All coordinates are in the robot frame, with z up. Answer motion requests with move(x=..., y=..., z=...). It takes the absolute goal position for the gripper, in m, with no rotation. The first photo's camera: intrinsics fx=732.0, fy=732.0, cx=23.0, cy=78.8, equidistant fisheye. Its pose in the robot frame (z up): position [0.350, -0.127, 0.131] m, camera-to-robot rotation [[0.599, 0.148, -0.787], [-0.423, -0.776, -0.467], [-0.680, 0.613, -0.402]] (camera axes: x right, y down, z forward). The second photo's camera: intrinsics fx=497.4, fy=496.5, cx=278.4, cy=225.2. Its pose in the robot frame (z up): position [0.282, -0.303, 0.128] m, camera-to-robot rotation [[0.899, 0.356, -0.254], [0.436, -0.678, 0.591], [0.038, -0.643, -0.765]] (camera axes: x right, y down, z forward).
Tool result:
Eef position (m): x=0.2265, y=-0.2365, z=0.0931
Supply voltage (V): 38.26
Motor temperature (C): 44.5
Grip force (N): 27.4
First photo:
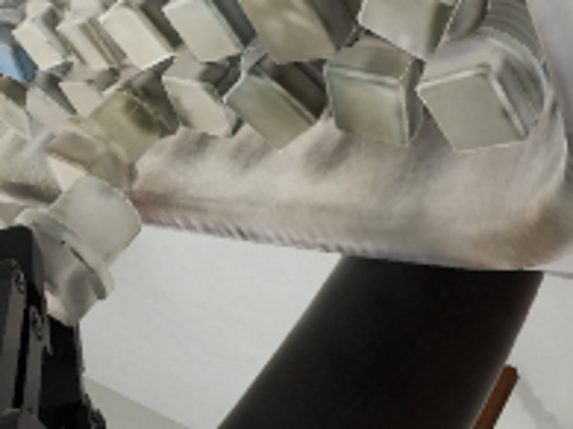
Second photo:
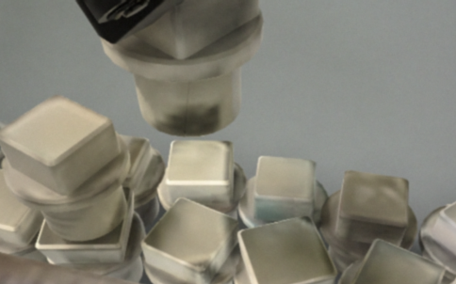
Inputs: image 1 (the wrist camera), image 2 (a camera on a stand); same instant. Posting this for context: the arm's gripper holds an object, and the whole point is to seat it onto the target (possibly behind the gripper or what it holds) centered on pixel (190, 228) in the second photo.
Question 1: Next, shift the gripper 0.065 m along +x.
move(x=0.2915, y=-0.2365, z=0.0931)
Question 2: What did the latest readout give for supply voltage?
38.26 V
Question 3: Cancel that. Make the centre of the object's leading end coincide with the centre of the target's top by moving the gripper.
move(x=0.2235, y=-0.2390, z=0.0564)
